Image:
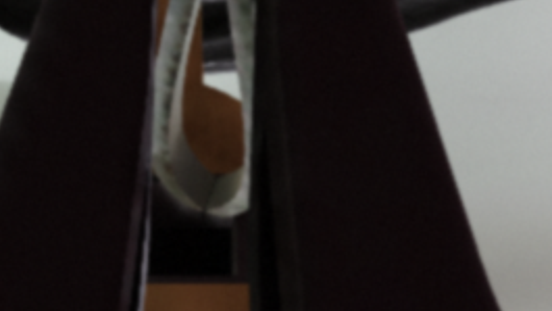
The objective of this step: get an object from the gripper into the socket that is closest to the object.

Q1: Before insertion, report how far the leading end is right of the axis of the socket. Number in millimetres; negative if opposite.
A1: 4
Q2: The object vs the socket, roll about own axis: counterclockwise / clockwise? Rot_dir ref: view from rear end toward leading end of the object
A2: clockwise
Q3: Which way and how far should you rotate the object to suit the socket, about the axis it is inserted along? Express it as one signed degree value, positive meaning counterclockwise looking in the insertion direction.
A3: +19°
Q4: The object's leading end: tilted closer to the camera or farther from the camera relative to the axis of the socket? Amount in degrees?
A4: 7 deg closer
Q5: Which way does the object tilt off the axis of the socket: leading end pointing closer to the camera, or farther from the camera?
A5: closer
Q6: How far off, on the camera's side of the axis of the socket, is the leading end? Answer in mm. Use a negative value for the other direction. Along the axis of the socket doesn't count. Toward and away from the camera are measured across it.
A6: 0
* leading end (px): (210,194)
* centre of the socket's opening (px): (151,228)
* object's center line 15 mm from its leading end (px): (214,97)
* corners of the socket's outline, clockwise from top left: (67,182), (235,182), (237,275), (65,275)
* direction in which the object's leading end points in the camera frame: [-0.02, 0.48, 0.88]
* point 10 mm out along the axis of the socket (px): (149,187)
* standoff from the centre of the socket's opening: 8 mm
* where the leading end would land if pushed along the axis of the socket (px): (208,224)
